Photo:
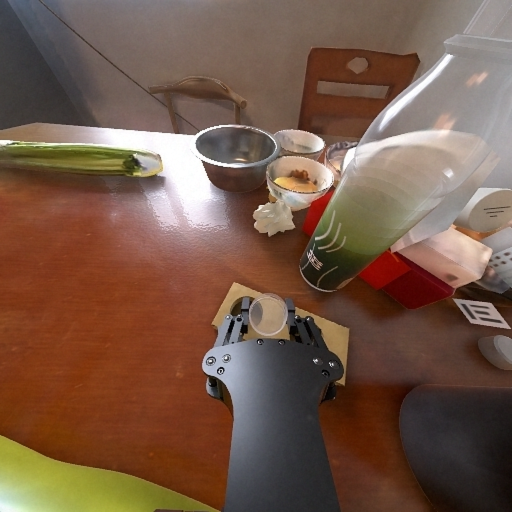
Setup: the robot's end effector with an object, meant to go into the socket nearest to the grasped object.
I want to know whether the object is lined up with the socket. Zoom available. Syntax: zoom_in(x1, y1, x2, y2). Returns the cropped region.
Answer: zoom_in(200, 260, 320, 380)
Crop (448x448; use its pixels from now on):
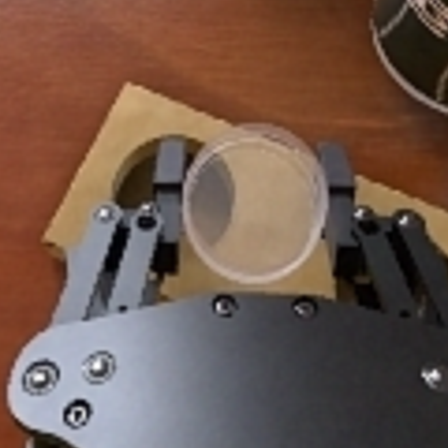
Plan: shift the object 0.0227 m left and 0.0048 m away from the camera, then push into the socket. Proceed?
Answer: Not yet. Tilt the object's rear end 2.0° right and 4.3° away from the camera, pivoting on its bottom. Then make that move, and guide it straight in.
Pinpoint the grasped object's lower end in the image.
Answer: (250, 211)
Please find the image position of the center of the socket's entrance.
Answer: (173, 194)
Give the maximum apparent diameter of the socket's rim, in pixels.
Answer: 127 px
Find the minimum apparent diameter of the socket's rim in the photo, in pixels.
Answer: 124 px
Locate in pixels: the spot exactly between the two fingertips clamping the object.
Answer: (251, 174)
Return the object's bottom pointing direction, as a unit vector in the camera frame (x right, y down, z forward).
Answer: [-0.01, 0.51, 0.86]
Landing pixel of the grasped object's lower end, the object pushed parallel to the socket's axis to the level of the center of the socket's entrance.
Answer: (243, 228)
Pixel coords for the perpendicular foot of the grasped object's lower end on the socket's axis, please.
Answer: (174, 175)
